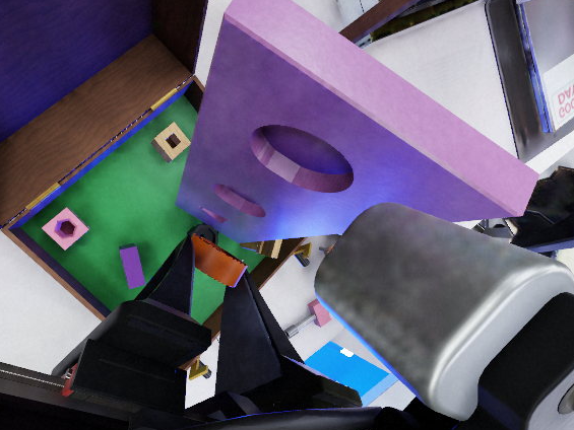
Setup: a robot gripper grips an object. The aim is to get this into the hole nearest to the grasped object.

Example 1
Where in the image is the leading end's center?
(220, 249)

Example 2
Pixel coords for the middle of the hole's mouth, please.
(238, 201)

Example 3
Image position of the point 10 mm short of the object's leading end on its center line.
(210, 265)

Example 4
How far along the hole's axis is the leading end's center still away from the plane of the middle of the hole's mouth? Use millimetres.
30 mm

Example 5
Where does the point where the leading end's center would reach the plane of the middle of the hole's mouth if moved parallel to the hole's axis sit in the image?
(248, 200)

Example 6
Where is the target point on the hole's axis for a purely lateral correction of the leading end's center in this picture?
(212, 246)

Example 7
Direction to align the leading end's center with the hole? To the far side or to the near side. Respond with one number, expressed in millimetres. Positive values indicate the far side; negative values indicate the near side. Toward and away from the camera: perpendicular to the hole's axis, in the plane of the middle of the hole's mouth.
+11

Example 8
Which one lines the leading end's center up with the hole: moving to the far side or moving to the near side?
far side

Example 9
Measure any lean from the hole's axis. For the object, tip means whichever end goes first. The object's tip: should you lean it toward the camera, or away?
away

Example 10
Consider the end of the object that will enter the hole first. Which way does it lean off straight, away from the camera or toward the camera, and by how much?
Toward the camera, 9°

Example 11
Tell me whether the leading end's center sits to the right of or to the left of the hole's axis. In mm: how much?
right, 5 mm

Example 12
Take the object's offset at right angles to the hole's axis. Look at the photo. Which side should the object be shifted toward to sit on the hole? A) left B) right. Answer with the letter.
A
